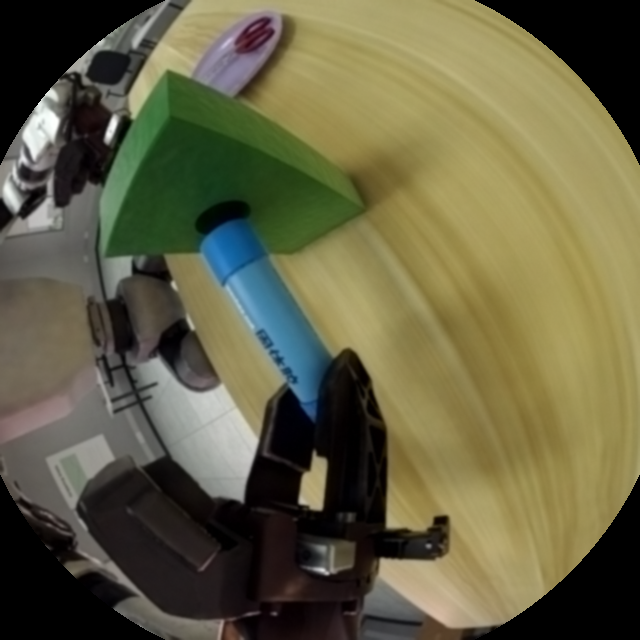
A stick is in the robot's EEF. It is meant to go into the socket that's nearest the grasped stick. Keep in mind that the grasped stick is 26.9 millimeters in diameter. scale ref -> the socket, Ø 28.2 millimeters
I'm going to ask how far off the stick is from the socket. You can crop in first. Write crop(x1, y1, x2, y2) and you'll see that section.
crop(90, 190, 390, 490)
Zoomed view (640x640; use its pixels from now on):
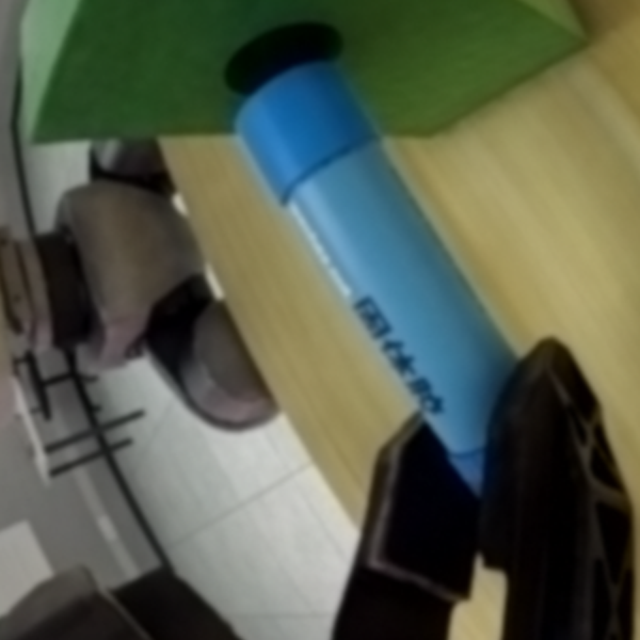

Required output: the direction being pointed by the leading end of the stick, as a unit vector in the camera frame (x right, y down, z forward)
[-0.54, -0.84, -0.10]

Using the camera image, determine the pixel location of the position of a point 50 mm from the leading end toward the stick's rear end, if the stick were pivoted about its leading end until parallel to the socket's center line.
[362, 312]

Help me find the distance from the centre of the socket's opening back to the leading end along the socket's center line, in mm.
7.5 mm

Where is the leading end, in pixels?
[286, 98]

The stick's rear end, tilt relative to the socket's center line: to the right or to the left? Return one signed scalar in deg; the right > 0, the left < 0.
+12

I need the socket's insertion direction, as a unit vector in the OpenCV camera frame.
[-0.37, -0.93, 0.01]

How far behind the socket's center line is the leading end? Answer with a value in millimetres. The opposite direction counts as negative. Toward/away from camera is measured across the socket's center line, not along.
+3.4

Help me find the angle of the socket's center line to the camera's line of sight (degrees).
59°

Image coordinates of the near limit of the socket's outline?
[274, 28]

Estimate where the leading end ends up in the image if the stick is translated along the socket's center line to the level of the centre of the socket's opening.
[278, 71]

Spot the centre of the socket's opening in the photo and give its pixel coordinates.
[284, 61]

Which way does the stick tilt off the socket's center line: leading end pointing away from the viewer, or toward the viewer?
toward

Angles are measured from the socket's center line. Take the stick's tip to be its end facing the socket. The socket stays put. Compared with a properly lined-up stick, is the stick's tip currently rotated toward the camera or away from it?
The tip is rotated 3° toward the camera.

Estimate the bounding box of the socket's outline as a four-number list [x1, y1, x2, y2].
[223, 22, 343, 96]
